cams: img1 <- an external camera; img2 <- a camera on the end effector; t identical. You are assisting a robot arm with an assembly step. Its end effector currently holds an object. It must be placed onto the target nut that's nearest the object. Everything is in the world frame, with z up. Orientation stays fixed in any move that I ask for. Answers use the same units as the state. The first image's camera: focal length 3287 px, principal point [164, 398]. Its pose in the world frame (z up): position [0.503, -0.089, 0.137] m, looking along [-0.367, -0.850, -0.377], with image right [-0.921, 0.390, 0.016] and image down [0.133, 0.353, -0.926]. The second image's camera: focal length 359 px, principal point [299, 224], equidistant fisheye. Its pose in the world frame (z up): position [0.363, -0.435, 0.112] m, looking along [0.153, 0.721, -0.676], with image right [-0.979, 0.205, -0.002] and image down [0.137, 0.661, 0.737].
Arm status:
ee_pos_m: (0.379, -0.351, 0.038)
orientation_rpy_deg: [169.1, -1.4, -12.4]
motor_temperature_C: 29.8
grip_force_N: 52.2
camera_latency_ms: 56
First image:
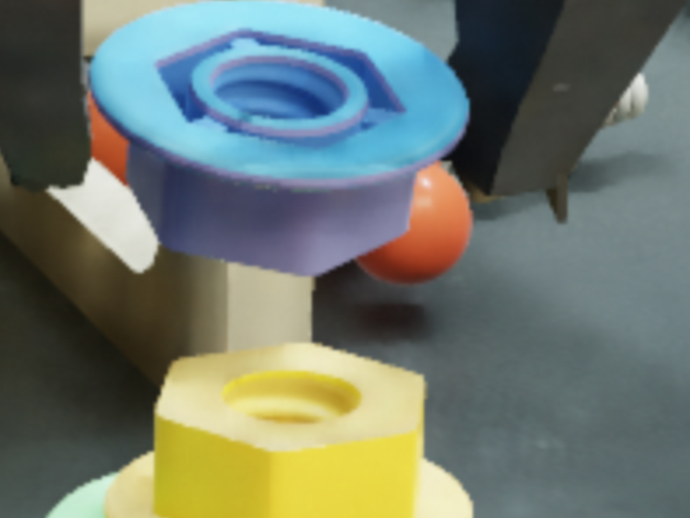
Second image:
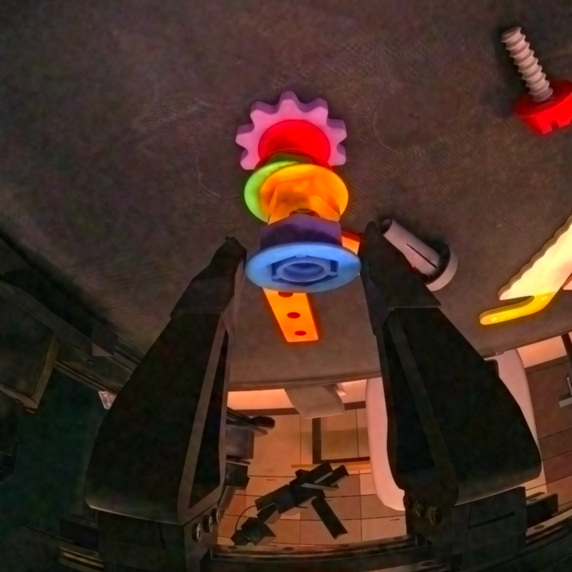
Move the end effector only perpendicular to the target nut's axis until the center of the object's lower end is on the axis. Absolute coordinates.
(0.380, -0.341, 0.038)
